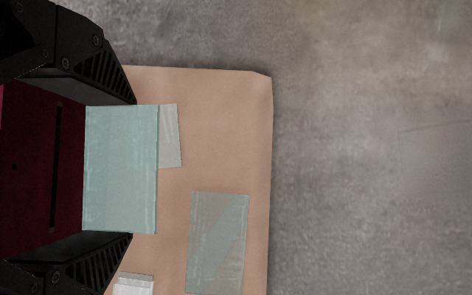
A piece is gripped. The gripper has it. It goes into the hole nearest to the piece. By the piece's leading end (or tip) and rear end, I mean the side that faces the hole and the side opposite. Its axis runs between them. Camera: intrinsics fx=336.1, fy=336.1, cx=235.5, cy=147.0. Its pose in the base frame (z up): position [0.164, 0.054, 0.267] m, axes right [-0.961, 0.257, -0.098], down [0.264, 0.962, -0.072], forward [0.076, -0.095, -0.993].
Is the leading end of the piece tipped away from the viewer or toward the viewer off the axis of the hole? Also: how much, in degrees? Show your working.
If it were straight, the piece would be seen about 60° from end-on
It's seen about 55° from end-on
Its rear end leans 60 - 55 = 5° toward the viewer, so its leading end points away from the viewer
Final answer: away, 5 degrees
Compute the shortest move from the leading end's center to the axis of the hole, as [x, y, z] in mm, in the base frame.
[0.0, 0.1, -5.6]
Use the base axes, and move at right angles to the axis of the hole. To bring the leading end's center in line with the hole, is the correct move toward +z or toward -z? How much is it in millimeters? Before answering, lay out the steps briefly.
Move toward the bottom of the picture ≈ 0.1 mm, along [0.30, 0.96, 0.01]
Move away from the viewer ≈ 5.6 mm, along [0.00, 0.01, -1.00]
z: 0.1 × 0.01 + 5.6 × -1.0 = -5.6 mm
Final answer: -z, 5.6 mm
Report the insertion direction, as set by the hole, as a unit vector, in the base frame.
[0.96, -0.30, 0.00]
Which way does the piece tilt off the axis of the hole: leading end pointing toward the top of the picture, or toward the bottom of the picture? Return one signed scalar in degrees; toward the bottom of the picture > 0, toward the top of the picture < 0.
1
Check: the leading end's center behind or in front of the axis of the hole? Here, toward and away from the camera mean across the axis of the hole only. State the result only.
in front
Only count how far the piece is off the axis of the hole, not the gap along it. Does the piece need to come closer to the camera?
No.
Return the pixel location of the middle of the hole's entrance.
(55,166)
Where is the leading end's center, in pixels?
(85,167)
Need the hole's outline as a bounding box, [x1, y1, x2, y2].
[49, 105, 62, 228]
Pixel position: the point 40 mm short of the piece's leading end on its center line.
(149,168)
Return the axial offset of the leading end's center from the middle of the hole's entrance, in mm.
22.2 mm
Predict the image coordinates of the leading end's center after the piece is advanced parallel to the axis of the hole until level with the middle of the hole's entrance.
(49,166)
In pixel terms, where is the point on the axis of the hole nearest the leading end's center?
(90,167)
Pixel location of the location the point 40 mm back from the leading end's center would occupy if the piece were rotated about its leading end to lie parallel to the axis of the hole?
(152,170)
